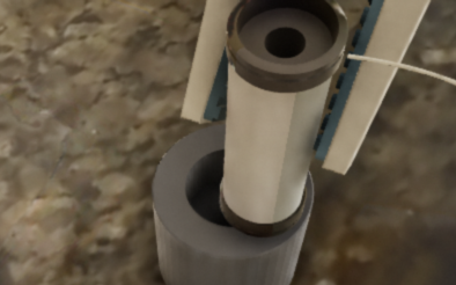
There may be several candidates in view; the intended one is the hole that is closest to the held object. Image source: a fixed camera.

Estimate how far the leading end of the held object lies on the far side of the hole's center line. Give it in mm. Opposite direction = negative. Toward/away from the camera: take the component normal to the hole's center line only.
-3.8
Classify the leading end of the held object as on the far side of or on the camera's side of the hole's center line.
camera's side
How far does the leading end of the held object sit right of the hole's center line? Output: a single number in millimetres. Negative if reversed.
7.5
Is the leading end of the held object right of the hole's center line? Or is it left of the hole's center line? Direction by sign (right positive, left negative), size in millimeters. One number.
7.5
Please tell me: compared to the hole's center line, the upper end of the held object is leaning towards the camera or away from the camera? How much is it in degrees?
towards, 2°
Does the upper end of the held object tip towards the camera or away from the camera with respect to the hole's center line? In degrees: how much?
towards, 2°
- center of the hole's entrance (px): (232, 186)
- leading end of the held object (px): (261, 202)
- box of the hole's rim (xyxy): [185, 148, 279, 226]
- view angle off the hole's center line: 34°
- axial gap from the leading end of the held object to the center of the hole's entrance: 0.3 mm
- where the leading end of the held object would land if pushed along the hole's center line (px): (261, 202)
